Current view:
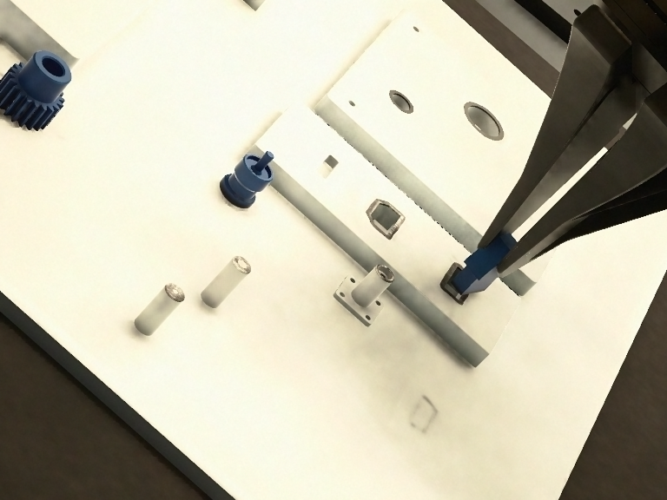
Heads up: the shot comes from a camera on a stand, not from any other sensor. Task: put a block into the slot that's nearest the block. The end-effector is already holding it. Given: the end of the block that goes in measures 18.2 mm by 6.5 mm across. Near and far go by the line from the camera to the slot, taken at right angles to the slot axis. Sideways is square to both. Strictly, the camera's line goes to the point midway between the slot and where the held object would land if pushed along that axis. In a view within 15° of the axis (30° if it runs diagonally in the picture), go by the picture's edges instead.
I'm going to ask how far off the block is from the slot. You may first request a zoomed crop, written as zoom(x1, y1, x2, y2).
zoom(410, 210, 540, 340)
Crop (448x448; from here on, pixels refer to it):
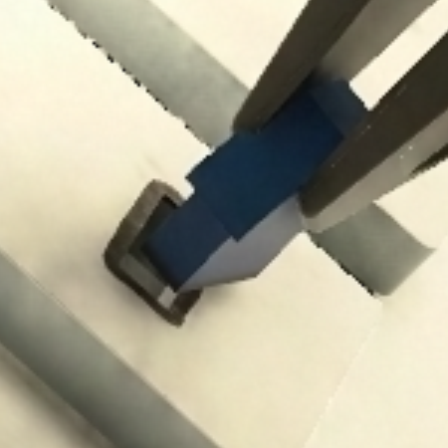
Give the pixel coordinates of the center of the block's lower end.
(197, 263)
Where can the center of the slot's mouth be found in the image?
(166, 251)
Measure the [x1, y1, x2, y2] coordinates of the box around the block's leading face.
[138, 233, 255, 293]
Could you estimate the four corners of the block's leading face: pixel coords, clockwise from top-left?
(138, 247), (219, 233), (255, 278), (174, 293)
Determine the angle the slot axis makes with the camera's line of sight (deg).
61
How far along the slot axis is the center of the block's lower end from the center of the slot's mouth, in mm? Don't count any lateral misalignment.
2.2 mm
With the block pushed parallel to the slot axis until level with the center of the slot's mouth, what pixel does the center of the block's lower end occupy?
(184, 275)
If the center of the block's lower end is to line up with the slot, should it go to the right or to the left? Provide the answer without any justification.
Left
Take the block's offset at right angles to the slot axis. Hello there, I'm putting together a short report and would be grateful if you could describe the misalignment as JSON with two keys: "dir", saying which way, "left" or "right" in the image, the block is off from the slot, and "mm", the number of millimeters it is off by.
{"dir": "right", "mm": 3.3}
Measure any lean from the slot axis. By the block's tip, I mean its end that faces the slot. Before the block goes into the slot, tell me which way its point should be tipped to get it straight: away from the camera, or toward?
Away
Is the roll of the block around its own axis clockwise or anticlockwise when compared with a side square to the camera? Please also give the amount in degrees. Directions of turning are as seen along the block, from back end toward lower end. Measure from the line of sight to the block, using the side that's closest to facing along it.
17 degrees clockwise
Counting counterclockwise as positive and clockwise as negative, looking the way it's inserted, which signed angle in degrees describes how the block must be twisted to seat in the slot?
23°
